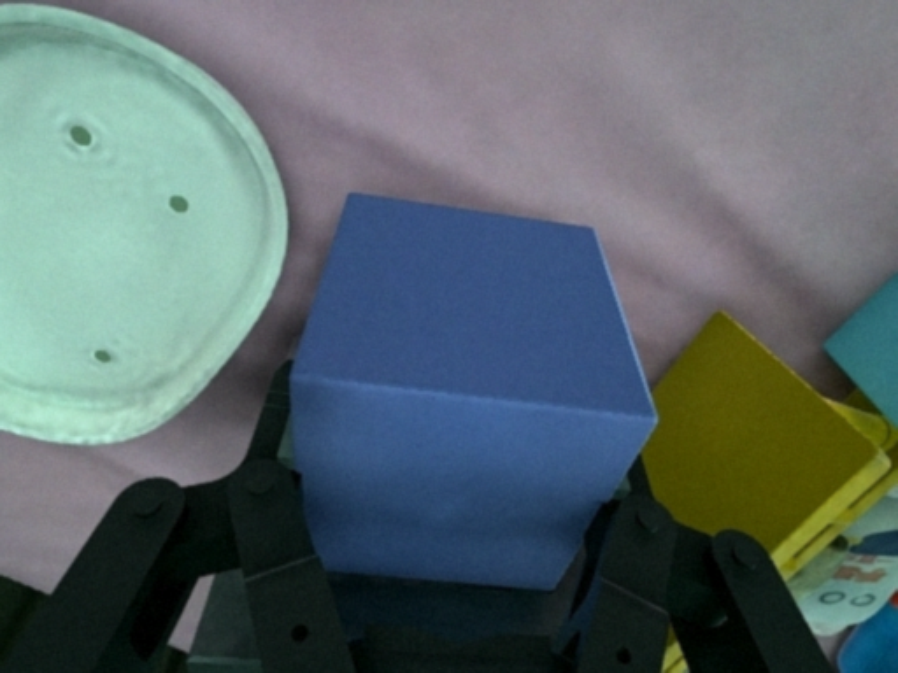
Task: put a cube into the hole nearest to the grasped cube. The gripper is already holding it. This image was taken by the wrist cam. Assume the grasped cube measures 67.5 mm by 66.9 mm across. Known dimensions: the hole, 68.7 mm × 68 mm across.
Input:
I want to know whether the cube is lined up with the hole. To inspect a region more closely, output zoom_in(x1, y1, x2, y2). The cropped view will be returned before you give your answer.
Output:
zoom_in(160, 113, 720, 673)
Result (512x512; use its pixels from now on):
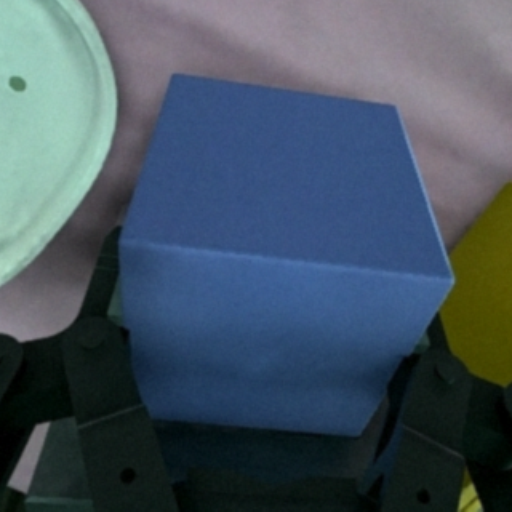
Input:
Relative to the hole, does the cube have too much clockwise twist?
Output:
Yes.
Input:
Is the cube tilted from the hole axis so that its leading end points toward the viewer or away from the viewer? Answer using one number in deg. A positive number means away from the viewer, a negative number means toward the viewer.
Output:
5
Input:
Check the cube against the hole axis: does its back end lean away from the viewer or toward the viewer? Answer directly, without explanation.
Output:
Toward
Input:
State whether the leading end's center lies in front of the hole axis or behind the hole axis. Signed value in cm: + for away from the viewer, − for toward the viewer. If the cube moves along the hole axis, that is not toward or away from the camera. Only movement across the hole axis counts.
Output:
-0.04
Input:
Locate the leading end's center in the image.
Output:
(250, 327)
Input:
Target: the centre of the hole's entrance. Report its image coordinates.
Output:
(245, 336)
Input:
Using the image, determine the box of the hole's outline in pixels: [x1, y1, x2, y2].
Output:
[124, 257, 360, 439]
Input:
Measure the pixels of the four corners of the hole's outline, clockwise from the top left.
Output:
(158, 257), (330, 274), (360, 439), (124, 425)
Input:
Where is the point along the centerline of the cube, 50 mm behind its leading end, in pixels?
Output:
(274, 220)
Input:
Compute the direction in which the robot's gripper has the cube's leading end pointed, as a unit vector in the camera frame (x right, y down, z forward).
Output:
[-0.15, 0.74, 0.66]
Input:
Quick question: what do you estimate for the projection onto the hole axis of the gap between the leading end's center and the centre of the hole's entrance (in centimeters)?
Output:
0.51 cm
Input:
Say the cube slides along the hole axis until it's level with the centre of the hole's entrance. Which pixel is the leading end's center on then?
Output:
(247, 337)
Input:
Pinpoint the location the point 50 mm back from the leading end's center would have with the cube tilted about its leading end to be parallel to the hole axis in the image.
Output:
(275, 209)
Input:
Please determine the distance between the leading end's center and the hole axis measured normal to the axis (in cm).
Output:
0.09 cm
